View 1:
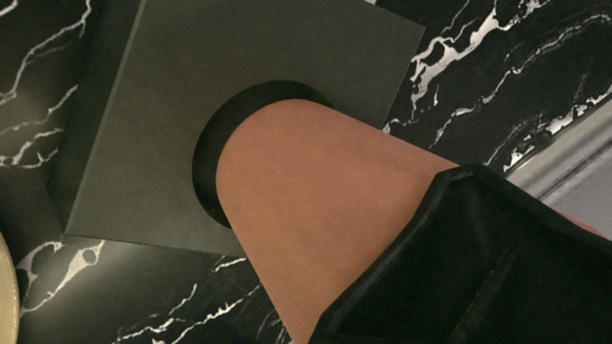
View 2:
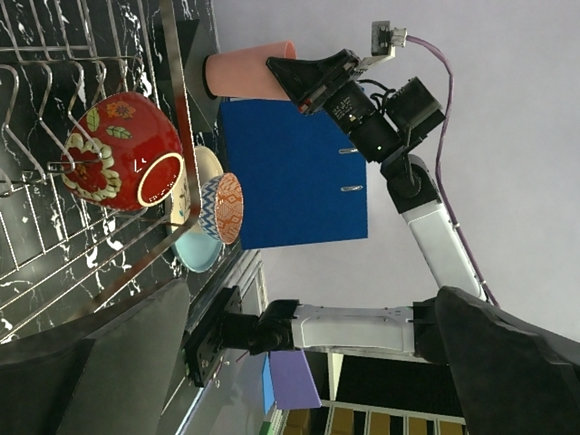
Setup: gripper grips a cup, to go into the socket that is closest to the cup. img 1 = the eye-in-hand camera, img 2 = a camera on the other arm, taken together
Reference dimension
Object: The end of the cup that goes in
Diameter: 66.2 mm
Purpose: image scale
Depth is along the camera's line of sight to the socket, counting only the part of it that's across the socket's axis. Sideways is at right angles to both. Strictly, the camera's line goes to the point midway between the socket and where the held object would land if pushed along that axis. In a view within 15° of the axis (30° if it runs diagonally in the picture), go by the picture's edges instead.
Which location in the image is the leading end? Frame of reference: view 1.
(283, 167)
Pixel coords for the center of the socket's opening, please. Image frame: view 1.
(271, 159)
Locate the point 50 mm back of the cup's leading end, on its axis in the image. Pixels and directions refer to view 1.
(345, 225)
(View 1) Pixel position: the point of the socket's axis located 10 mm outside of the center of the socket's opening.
(282, 169)
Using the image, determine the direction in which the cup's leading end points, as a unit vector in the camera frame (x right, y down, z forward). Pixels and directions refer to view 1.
[-0.46, -0.42, 0.78]
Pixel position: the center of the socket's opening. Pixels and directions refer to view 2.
(211, 78)
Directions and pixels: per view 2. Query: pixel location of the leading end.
(213, 75)
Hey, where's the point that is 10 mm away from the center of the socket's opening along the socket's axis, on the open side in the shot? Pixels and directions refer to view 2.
(217, 77)
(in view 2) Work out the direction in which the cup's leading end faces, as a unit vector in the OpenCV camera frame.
[-0.97, -0.03, 0.24]
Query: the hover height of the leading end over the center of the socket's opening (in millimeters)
0.7 mm
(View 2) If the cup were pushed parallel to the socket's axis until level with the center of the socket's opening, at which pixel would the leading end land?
(212, 75)
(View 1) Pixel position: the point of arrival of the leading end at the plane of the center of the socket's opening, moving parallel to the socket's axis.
(283, 166)
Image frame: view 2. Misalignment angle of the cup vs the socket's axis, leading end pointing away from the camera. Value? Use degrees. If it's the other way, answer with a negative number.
0
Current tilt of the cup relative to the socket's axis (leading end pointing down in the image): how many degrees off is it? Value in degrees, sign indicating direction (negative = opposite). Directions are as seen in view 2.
0
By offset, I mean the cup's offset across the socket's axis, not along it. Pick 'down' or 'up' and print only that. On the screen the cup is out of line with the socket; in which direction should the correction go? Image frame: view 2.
down
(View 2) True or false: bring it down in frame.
True
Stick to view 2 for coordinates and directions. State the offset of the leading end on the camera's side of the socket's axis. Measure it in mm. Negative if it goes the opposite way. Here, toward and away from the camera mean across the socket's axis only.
-6.1
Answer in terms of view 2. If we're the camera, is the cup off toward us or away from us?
away from us
